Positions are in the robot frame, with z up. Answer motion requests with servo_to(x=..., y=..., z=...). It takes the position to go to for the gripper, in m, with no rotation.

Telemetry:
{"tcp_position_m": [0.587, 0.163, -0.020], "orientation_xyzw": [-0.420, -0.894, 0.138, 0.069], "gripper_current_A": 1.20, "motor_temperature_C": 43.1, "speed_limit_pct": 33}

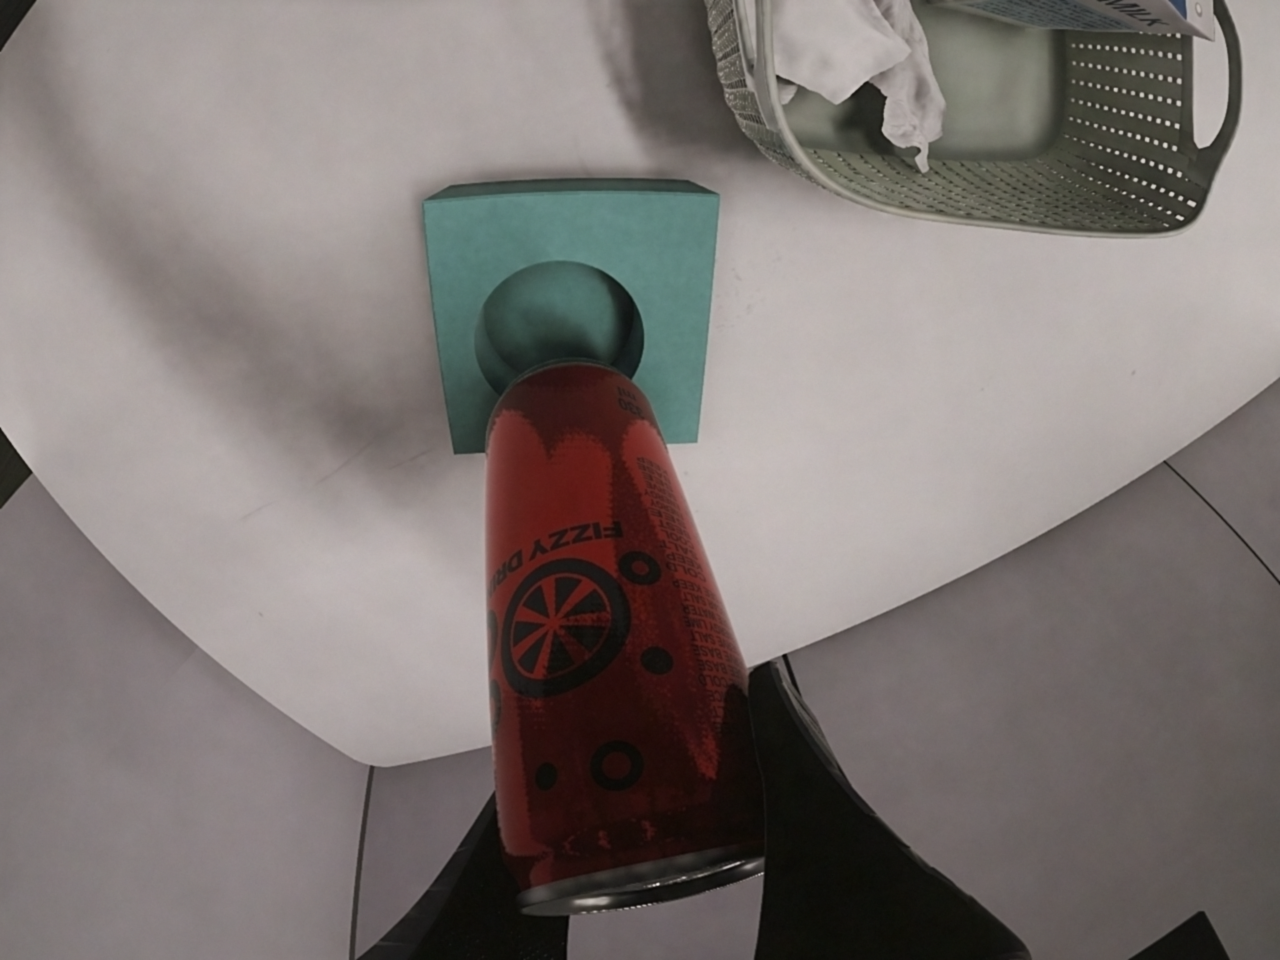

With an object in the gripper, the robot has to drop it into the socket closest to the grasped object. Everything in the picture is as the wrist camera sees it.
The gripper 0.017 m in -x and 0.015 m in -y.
servo_to(x=0.570, y=0.148, z=-0.020)
